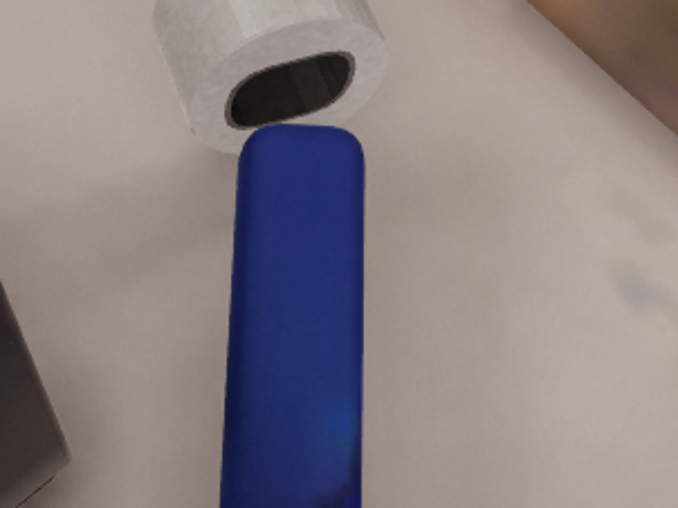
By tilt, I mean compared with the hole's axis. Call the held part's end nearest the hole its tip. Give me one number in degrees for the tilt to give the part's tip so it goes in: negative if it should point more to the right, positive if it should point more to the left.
+21.6°

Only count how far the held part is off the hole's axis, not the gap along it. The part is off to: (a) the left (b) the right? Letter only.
a

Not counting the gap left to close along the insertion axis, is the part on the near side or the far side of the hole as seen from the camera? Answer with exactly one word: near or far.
near

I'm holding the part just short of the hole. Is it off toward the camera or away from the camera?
It's off toward the camera.
